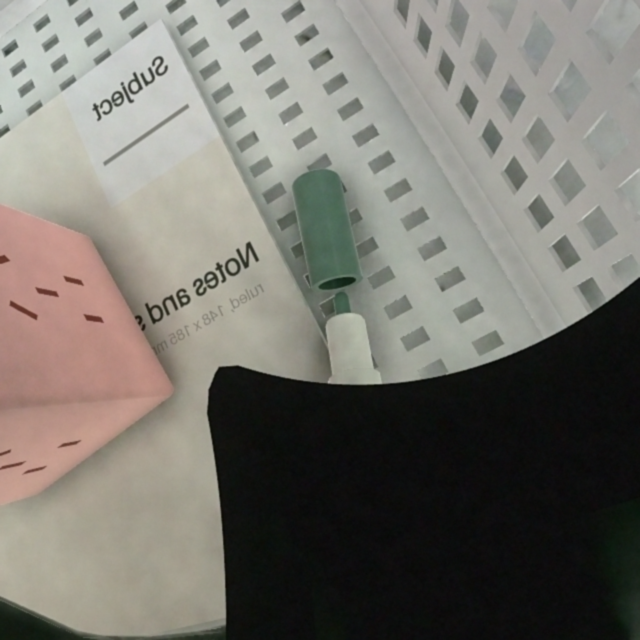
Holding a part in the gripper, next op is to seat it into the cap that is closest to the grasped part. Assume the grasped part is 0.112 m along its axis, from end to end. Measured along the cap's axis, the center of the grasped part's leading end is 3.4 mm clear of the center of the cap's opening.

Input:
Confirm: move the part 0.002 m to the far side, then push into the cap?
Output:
No. Tilt the part's tail end 2° right and 16° to the far side, pivoting on its leading end. Then make that move, and slide it straight in.
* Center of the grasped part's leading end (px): (340, 293)
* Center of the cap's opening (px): (337, 283)
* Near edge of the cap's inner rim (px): (336, 278)
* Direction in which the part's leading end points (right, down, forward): [-0.12, -0.88, 0.46]
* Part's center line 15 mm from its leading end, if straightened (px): (352, 350)
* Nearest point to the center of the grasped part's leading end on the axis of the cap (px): (339, 295)
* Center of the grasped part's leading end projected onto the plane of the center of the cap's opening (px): (337, 280)
